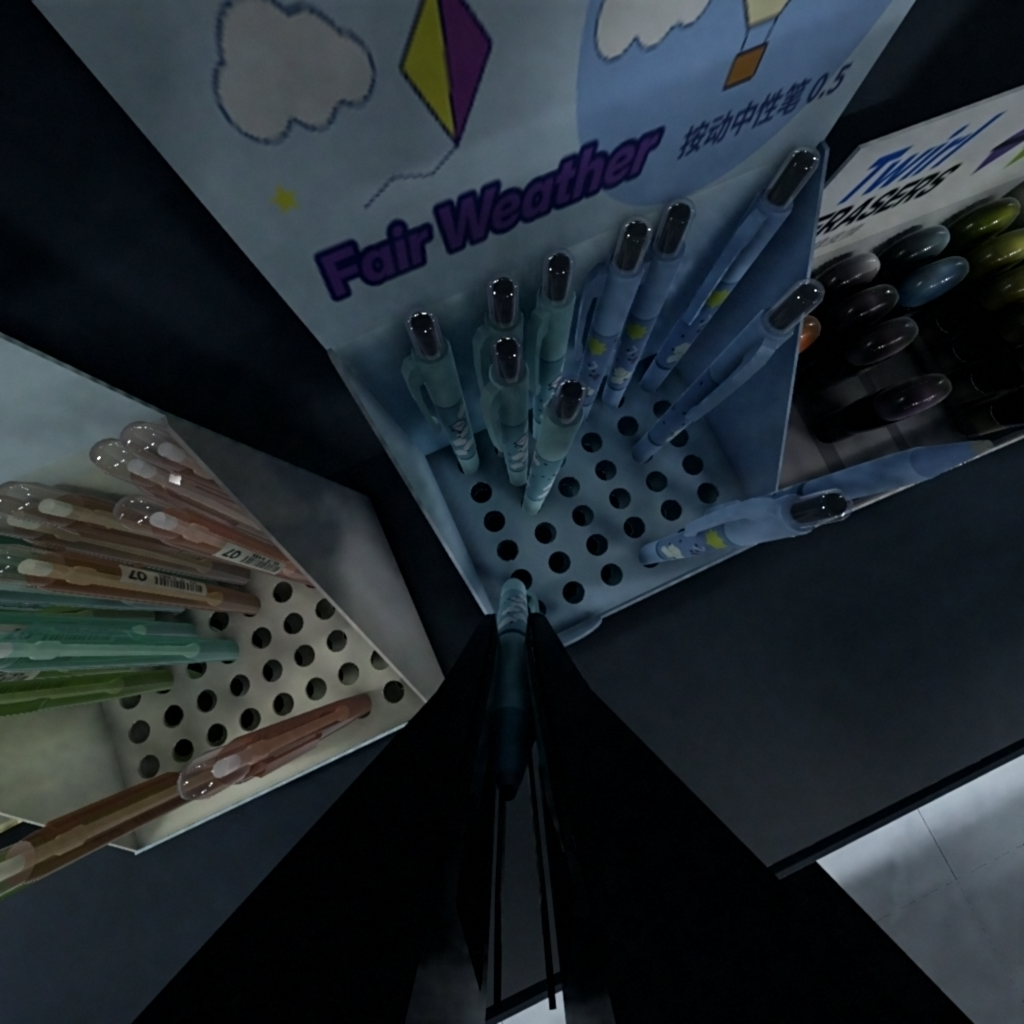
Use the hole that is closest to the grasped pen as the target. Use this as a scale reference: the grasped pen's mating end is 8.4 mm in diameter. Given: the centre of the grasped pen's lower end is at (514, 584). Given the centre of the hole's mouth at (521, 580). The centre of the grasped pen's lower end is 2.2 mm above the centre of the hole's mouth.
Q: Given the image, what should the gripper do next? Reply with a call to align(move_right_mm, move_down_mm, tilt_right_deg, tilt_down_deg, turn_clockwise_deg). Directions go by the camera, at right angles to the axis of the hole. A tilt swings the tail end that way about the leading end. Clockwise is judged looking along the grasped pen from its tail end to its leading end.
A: align(3.8, -2.2, 0, -6, 0)

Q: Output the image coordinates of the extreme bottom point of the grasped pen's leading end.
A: (514, 593)

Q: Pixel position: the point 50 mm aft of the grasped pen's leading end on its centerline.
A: (513, 611)

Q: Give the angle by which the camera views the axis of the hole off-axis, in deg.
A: 4°

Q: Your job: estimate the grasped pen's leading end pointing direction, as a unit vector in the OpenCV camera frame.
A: [0.01, 0.00, 1.00]

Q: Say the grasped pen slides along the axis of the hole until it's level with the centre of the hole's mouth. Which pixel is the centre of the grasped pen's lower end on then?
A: (514, 584)

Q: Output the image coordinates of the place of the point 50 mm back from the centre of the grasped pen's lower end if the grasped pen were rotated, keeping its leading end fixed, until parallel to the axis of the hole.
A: (512, 595)
